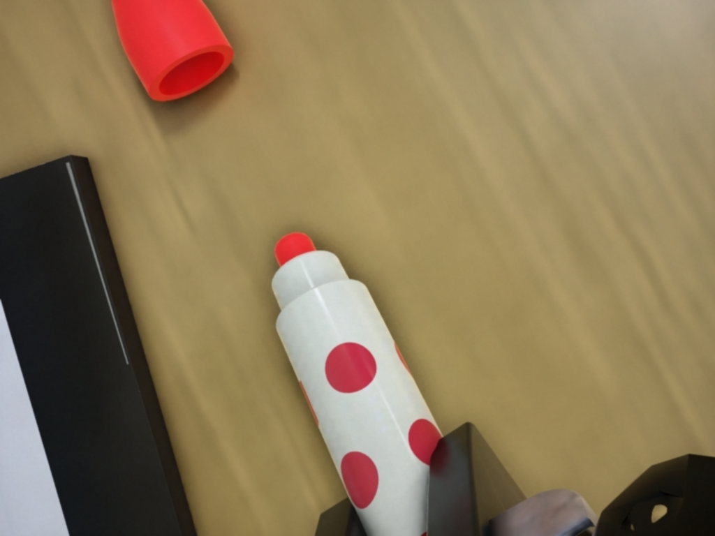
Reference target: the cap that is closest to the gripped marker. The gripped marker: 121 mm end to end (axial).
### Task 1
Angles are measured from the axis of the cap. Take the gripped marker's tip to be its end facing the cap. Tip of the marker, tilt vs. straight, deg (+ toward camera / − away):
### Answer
-24°
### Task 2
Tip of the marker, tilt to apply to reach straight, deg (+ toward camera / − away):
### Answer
24°
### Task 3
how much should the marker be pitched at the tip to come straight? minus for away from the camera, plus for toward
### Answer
+24°
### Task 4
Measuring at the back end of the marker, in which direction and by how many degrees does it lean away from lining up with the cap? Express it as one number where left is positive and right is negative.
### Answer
+4°
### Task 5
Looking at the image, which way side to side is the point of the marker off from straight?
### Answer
Right
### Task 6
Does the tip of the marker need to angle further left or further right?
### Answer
Further left
